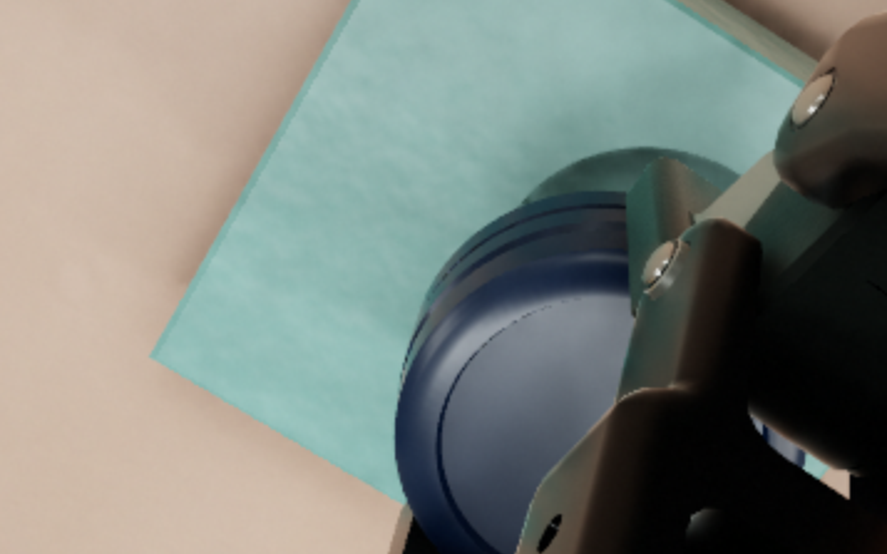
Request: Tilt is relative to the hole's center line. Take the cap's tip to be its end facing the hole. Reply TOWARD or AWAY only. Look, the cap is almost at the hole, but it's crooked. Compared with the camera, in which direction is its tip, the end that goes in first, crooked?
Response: AWAY

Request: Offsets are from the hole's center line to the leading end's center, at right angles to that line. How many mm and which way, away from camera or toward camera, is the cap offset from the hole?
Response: 5.1 mm toward the camera.

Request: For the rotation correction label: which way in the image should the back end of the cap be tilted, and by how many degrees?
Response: Left, 7.5°

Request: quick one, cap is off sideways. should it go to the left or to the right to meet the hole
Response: to the right

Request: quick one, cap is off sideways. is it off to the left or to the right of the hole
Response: to the left
